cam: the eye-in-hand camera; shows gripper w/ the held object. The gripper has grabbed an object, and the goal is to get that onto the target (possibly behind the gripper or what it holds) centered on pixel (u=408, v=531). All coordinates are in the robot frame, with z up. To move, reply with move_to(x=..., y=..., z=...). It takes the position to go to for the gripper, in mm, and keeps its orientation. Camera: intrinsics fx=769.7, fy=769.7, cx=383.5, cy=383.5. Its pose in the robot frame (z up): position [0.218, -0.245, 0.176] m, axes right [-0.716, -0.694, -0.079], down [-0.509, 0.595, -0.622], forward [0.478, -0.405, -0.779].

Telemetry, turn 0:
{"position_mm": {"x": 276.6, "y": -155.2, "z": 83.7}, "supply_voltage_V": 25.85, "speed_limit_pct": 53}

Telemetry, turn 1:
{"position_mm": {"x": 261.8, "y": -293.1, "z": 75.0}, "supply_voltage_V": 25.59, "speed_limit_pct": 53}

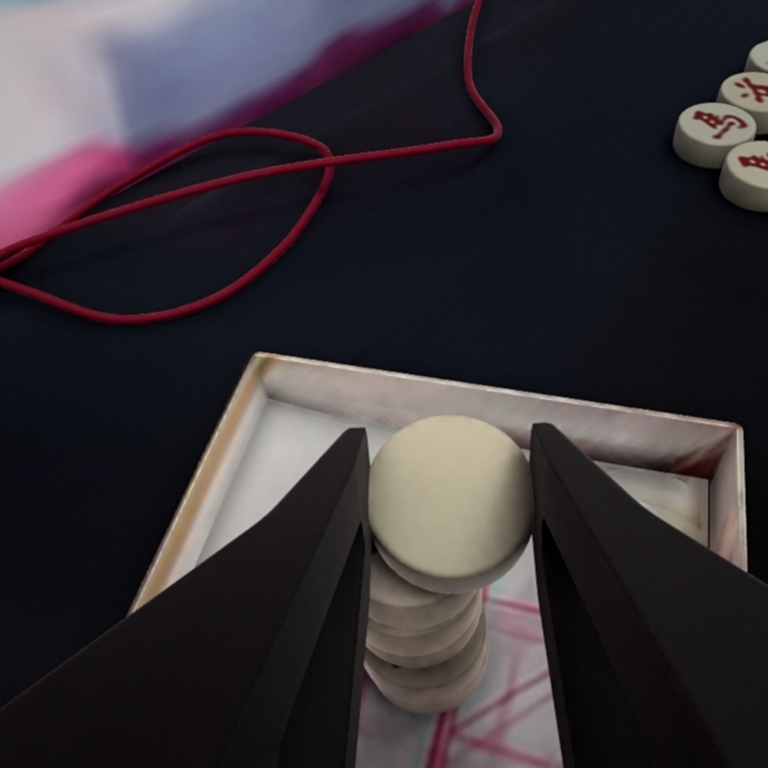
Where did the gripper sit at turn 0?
{"x": 276.6, "y": -155.2, "z": 83.7}

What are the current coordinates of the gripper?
{"x": 261.8, "y": -293.1, "z": 75.0}

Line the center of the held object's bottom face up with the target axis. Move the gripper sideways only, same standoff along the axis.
move_to(x=267.1, y=-288.2, z=75.0)
